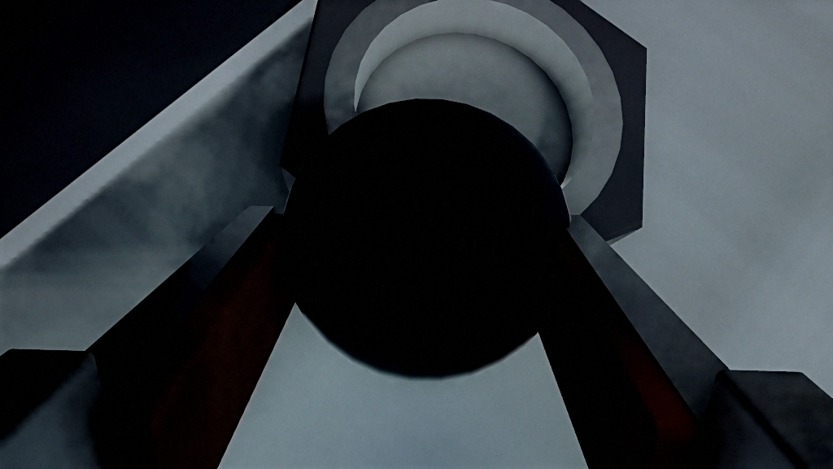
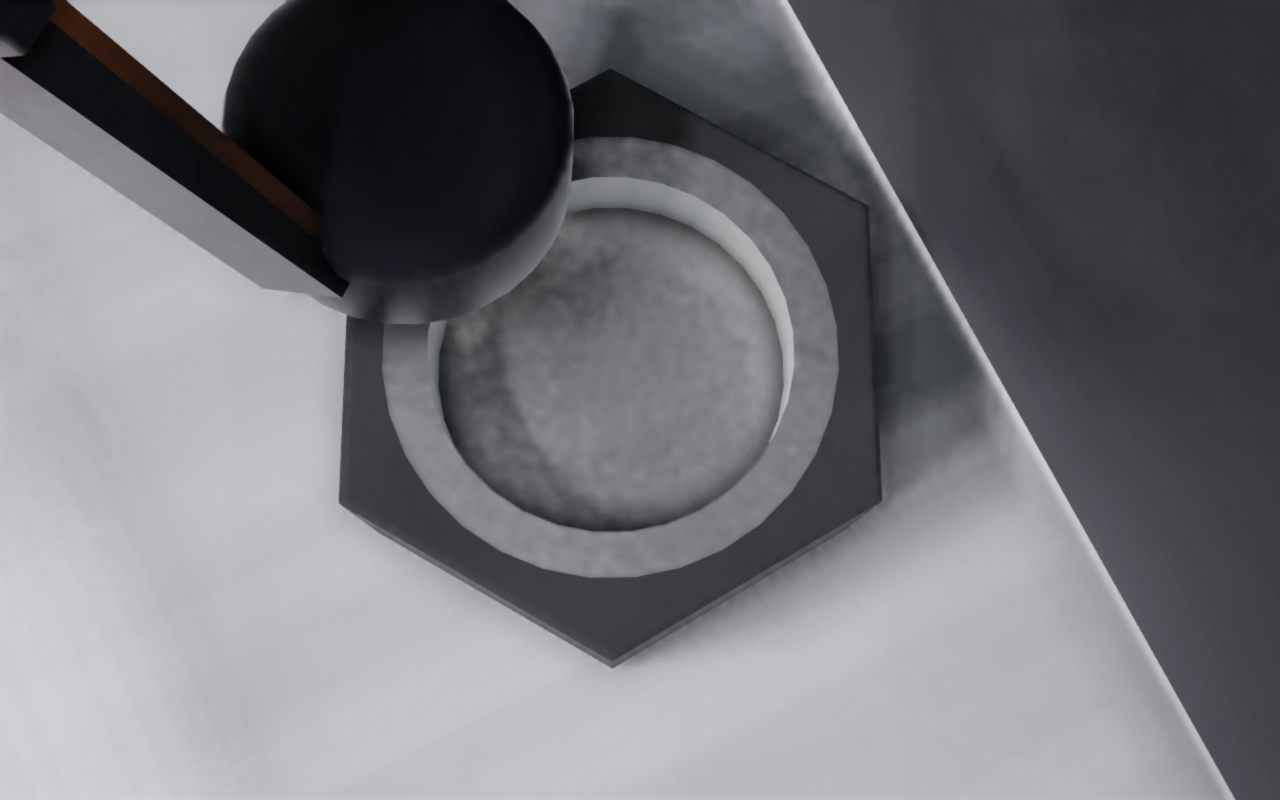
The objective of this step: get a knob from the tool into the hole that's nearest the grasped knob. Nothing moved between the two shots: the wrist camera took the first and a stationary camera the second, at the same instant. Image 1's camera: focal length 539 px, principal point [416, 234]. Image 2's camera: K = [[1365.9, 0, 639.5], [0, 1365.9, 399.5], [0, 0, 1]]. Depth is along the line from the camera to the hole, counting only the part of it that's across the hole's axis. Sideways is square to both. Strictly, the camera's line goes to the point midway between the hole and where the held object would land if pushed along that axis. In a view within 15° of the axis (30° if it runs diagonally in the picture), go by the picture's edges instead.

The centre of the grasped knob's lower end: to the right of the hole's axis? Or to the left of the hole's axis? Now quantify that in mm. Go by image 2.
21 mm left
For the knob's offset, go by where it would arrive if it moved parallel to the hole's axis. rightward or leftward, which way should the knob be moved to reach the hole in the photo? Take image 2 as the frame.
rightward
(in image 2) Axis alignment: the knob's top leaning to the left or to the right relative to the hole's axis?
Right
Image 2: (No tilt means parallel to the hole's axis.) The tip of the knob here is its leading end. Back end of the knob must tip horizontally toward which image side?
Left
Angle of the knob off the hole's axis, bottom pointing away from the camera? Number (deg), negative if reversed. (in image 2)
-4
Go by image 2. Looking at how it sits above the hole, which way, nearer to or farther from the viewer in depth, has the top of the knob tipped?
Away from the viewer
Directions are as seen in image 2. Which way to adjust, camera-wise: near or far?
Near.
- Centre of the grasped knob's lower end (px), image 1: [424, 256]
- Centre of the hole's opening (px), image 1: [476, 100]
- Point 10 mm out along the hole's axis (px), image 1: [487, 73]
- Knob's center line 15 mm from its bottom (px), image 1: [426, 231]
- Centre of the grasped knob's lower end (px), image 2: [409, 177]
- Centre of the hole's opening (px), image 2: [611, 349]
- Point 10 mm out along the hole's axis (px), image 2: [610, 329]
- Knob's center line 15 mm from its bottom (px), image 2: [399, 122]
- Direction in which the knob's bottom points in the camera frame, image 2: [-0.08, 0.30, 0.95]
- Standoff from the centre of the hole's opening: 4 mm
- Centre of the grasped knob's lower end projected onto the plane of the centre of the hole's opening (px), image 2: [414, 189]
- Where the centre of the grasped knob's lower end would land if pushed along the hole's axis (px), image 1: [422, 261]
